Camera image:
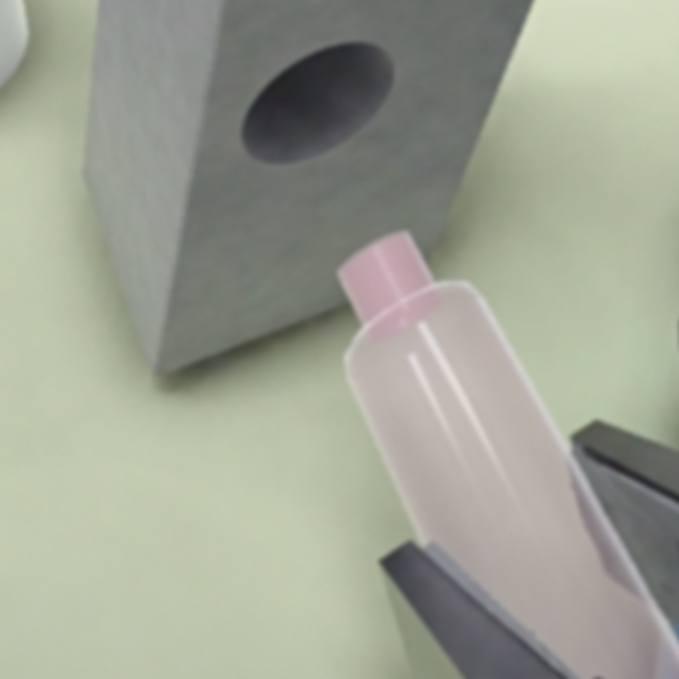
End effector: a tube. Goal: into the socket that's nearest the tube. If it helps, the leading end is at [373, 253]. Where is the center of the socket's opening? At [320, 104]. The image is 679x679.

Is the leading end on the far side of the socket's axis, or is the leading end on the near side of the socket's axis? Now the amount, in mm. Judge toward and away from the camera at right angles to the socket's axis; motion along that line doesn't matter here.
far side, 11 mm
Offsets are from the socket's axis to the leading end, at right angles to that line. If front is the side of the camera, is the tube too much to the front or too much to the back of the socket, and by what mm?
Too much to the back, 11 mm.
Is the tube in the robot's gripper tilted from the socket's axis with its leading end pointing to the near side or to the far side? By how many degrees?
near side, 12°
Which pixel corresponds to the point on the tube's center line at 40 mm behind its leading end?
[535, 572]
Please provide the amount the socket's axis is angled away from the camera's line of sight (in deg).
57°
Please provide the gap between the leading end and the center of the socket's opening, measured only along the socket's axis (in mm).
17 mm
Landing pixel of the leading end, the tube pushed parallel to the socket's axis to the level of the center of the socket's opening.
[318, 155]
